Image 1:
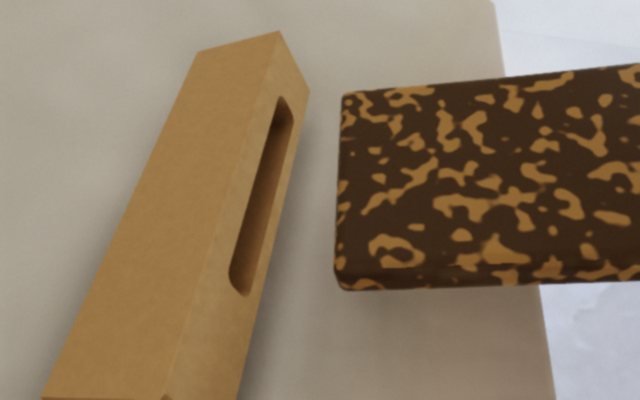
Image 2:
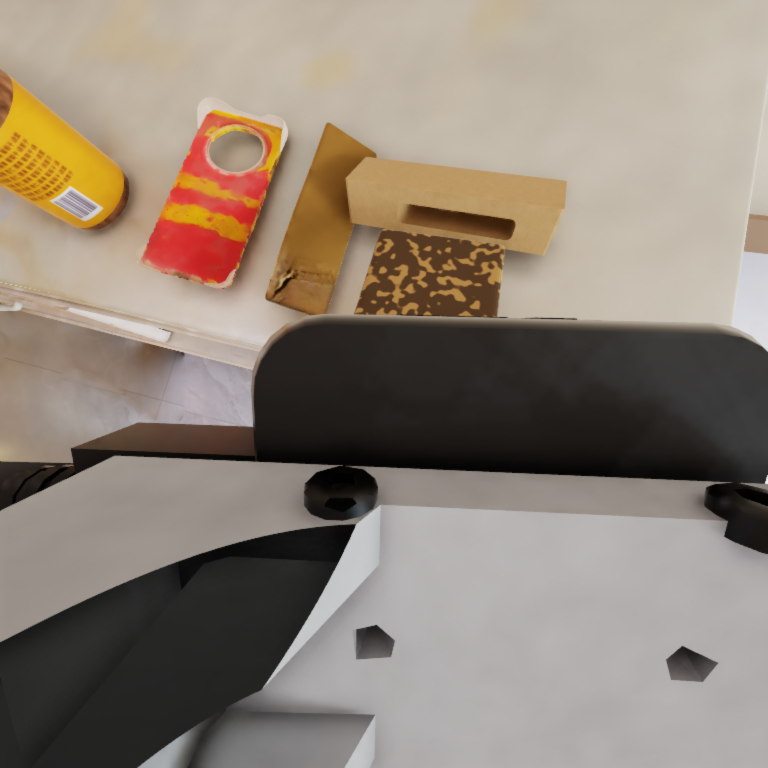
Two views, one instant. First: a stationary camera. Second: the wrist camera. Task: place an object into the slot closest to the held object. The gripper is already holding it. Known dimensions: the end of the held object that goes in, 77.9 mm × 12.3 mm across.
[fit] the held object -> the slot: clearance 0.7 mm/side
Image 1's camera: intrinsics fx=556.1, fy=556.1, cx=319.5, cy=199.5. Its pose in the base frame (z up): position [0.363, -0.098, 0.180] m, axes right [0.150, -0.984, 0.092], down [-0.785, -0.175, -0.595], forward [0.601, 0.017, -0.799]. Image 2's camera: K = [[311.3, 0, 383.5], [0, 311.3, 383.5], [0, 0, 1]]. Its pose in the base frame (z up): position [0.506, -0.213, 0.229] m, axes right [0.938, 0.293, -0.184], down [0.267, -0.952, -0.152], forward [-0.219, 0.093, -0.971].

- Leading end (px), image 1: [338, 179]
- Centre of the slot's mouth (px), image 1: [265, 186]
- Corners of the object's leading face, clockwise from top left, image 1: [340, 90], [343, 114], [335, 292], [330, 270]
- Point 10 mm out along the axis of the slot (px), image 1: [292, 182]
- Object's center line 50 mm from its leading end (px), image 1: [504, 167]
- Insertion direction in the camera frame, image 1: [-0.92, 0.12, 0.38]
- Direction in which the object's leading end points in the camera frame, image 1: [-0.99, 0.06, 0.15]
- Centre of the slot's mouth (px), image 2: [453, 221]
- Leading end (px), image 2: [441, 241]
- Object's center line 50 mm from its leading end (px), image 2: [426, 306]
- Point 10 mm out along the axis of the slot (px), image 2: [449, 229]
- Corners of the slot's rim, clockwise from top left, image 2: [397, 202], [517, 220], [510, 241], [397, 222]
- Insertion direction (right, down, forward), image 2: [0.34, -0.78, 0.53]
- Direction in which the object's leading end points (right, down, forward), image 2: [0.23, -0.91, 0.36]
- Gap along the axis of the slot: 26.3 mm
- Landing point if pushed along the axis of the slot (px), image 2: [450, 220]
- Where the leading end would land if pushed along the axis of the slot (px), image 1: [264, 189]

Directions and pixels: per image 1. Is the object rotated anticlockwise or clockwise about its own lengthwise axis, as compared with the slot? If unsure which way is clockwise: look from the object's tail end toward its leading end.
Clockwise

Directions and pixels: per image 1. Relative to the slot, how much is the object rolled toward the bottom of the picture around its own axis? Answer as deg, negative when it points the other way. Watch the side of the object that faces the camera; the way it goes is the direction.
-3

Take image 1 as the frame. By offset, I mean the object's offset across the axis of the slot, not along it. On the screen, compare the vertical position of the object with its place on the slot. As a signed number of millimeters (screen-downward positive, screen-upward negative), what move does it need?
-1.1 mm

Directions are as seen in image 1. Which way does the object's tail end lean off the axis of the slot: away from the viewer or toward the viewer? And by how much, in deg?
Away, 13 deg

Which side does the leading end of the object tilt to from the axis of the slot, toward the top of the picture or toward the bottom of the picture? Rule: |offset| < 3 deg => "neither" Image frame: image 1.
Up

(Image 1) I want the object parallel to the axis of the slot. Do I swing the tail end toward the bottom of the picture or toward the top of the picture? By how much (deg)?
Up, 4 deg

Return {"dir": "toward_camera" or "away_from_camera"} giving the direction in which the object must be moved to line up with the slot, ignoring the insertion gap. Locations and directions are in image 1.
{"dir": "away_from_camera"}

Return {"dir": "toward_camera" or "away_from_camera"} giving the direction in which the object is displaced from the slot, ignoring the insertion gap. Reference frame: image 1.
{"dir": "toward_camera"}

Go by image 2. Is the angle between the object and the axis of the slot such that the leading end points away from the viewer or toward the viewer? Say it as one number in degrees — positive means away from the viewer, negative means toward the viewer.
-10

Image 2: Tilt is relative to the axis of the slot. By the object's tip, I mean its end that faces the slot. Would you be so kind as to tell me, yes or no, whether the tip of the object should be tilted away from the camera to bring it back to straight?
Yes
